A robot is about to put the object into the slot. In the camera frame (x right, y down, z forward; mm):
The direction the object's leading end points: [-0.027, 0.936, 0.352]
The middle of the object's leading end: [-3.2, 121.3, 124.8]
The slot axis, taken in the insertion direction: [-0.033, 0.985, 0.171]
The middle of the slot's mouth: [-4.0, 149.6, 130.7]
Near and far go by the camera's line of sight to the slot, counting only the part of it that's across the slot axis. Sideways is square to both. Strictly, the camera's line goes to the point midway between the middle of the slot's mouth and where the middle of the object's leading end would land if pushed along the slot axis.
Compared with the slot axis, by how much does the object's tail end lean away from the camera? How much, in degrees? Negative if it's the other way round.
-11
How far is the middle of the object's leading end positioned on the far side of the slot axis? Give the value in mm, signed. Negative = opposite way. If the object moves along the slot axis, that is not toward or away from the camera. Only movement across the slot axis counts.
-1.0
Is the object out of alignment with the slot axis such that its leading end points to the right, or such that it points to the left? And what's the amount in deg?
0°
